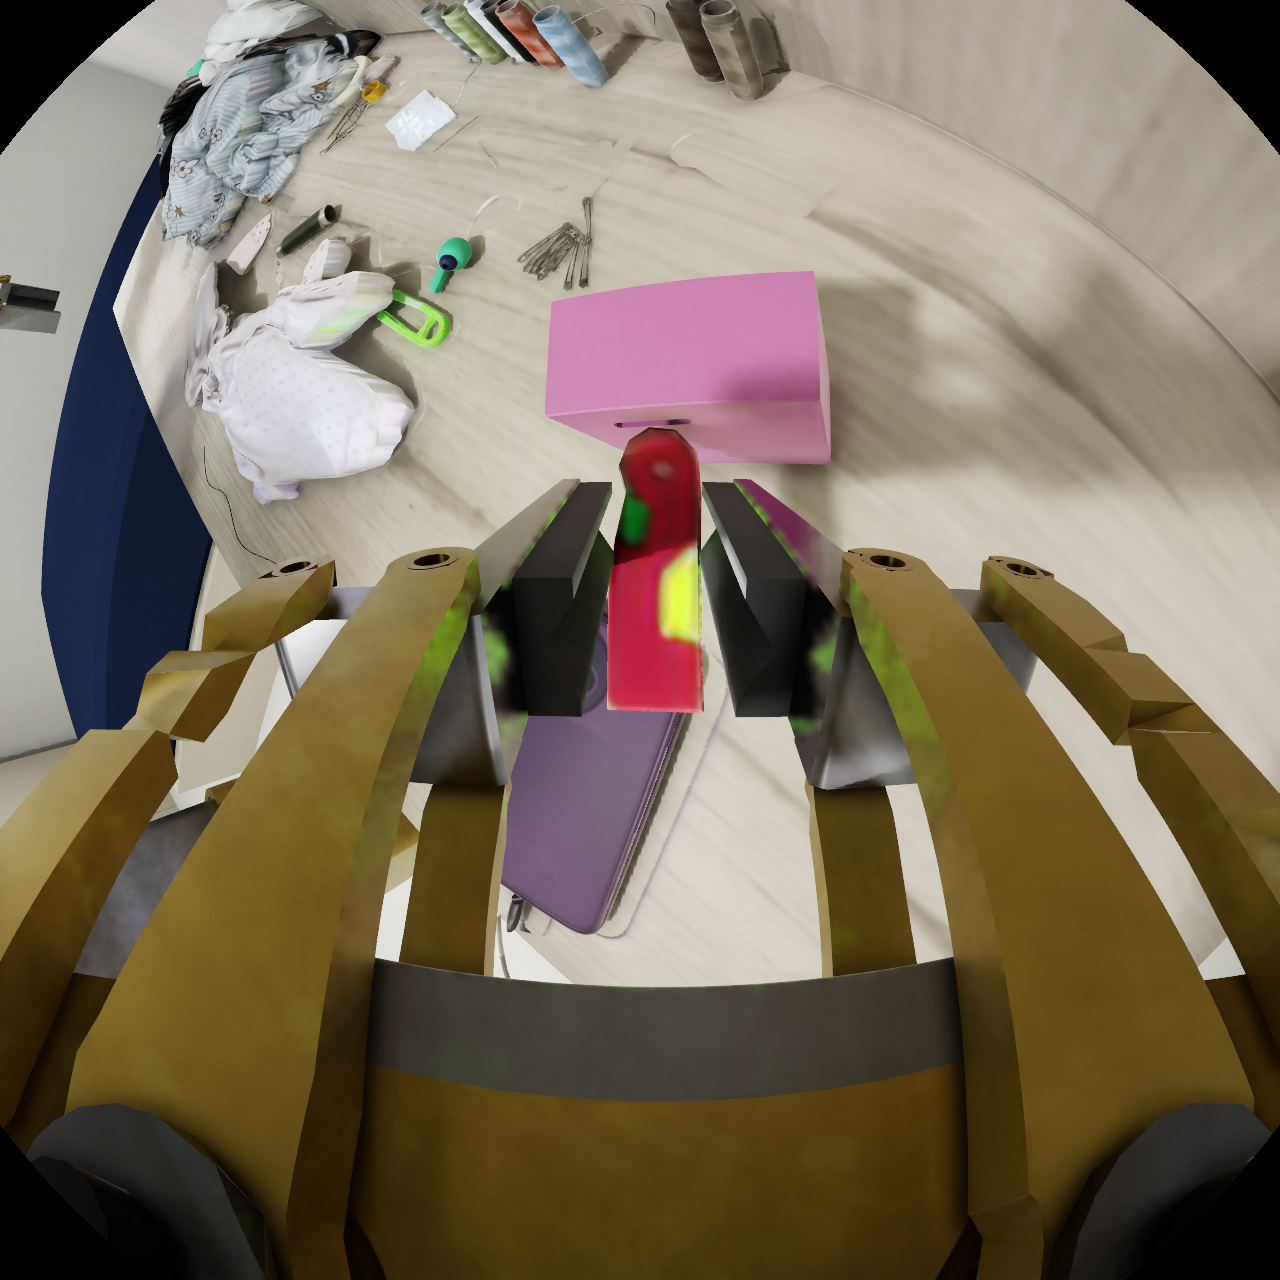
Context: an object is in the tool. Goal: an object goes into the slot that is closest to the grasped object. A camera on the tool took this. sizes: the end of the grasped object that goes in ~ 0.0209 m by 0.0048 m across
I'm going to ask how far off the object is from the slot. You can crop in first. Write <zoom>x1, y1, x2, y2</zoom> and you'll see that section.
<zoom>480, 290, 910, 720</zoom>
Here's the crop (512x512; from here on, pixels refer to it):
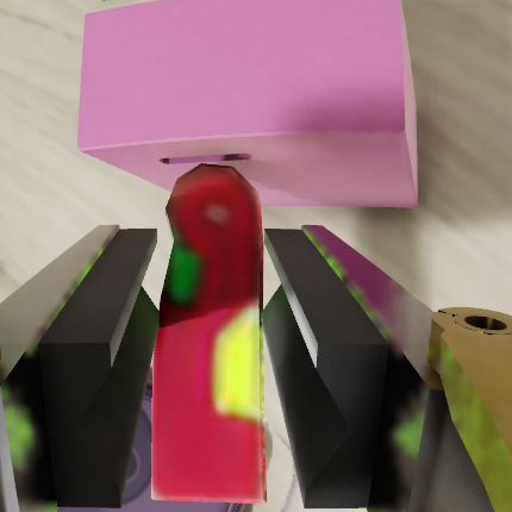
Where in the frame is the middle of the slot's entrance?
x=205, y=158
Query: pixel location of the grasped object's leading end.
x=213, y=165
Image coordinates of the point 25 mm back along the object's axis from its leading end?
x=213, y=277
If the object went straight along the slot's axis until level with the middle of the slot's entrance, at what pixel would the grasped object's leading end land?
x=214, y=154
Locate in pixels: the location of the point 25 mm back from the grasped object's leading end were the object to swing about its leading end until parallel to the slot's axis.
x=211, y=279
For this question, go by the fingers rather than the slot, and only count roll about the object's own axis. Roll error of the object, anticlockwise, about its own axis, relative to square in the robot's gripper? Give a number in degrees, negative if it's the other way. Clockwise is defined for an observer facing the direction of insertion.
+1
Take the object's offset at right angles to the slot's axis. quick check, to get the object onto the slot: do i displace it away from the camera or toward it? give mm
away from the camera, 4.2 mm
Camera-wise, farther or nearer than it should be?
Nearer
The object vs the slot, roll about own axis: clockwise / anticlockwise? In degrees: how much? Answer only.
Clockwise, 18°
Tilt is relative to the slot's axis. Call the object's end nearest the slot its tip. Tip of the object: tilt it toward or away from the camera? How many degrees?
Toward, 8°
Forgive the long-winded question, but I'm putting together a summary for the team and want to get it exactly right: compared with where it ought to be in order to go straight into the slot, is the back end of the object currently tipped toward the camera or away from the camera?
Toward
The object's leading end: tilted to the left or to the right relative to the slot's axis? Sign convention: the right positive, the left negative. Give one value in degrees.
-1
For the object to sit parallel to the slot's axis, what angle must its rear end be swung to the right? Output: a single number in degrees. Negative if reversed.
-1
